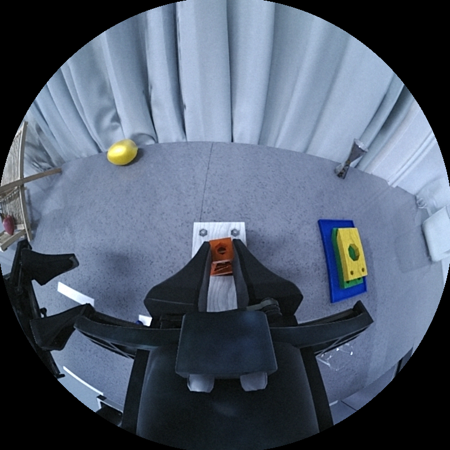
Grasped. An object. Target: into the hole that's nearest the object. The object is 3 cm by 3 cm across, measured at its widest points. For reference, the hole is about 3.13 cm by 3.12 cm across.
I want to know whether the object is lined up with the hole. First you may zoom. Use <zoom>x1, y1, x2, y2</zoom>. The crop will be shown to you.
<zoom>170, 210, 270, 310</zoom>
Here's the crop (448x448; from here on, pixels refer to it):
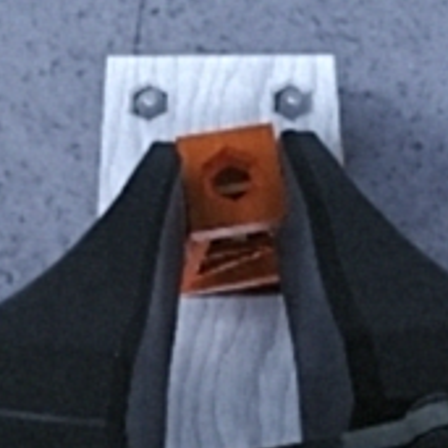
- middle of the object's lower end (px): (230, 221)
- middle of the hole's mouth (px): (221, 224)
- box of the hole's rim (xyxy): [149, 156, 295, 294]
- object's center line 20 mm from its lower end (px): (231, 202)
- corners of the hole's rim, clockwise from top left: (152, 157), (290, 156), (295, 293), (149, 294)
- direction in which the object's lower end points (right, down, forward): [-0.03, 0.40, 0.92]
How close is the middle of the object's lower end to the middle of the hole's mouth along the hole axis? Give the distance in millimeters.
Hard to tell when looking along the axis: probably 0 to 16 mm. A side view would help.
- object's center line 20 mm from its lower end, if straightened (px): (231, 200)
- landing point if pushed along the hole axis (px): (230, 222)
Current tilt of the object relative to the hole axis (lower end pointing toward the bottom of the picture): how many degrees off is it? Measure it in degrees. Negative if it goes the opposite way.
-1
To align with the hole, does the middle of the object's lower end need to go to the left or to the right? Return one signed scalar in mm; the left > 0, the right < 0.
2.0
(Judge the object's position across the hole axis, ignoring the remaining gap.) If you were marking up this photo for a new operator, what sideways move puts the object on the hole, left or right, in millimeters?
Left, 2.0 mm
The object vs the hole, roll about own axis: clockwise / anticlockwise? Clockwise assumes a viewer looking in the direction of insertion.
anticlockwise
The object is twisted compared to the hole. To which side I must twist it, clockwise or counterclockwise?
Clockwise
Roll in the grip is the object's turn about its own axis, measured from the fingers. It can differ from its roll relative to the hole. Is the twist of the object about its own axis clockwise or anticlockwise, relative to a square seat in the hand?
anticlockwise
